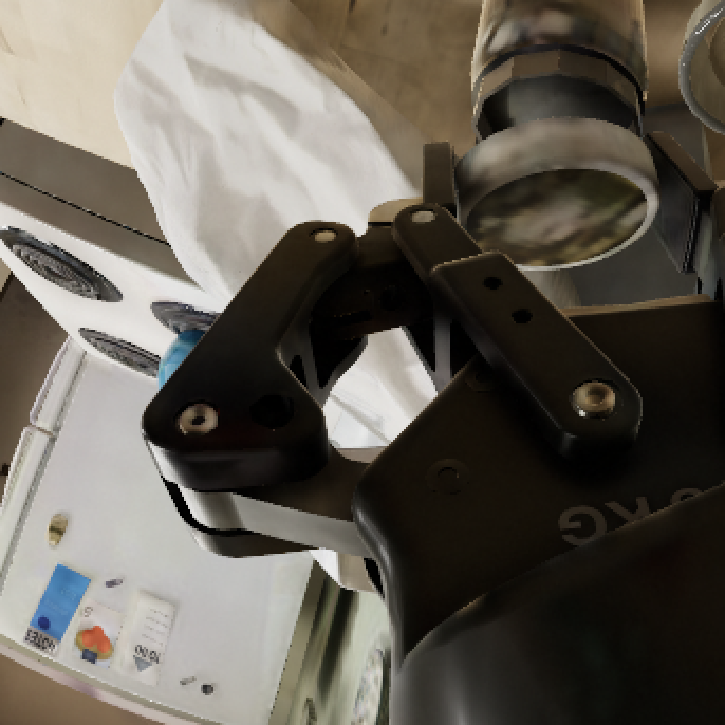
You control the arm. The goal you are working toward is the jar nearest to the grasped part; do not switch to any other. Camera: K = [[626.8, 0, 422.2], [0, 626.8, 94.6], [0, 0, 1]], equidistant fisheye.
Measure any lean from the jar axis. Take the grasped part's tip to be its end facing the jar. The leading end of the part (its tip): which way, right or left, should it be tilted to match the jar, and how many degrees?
Right, 11°

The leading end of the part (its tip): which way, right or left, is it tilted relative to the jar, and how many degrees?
Left, 11°

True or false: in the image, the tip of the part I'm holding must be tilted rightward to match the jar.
True

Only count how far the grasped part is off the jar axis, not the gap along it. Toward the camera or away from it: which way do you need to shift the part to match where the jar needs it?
Away

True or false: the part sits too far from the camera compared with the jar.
False

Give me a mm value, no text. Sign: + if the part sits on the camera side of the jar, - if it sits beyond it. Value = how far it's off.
2.0
